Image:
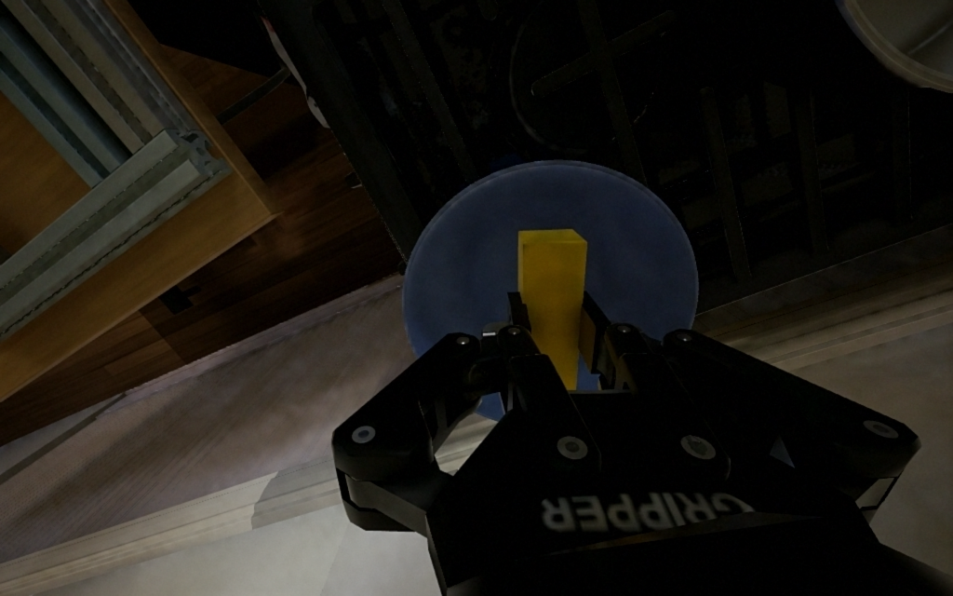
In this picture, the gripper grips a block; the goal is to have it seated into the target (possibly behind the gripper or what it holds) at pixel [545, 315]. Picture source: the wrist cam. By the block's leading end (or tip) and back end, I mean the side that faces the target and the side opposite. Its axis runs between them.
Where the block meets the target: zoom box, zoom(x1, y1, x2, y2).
zoom(210, 0, 770, 560)
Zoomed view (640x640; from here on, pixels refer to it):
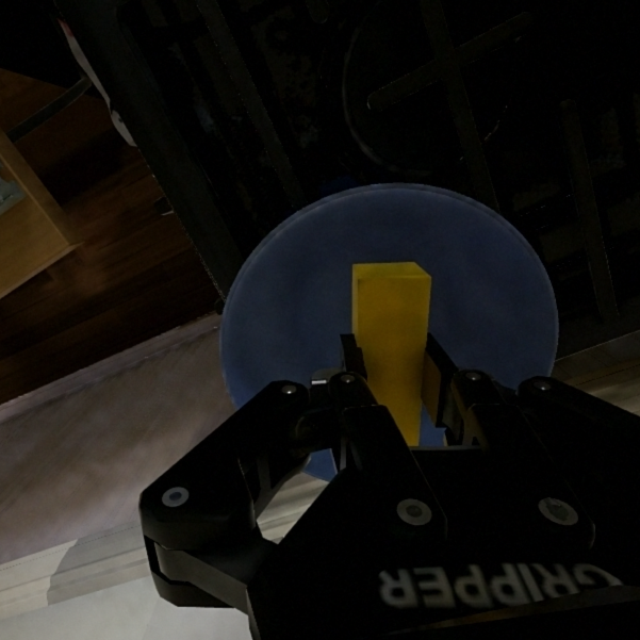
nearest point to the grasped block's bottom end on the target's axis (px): (388, 379)
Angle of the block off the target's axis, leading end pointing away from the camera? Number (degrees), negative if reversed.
1
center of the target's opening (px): (383, 360)
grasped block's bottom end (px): (380, 351)
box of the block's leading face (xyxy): [351, 261, 415, 427]
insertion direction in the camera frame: [0.05, -0.39, 0.92]
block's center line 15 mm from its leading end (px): (385, 366)
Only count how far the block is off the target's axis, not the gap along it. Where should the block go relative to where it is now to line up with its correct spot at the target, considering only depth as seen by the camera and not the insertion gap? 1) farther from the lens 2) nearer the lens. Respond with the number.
1
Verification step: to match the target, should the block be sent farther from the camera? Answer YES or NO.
YES
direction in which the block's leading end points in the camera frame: [0.04, -0.37, 0.93]
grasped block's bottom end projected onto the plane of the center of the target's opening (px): (375, 335)
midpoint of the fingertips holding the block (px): (383, 354)
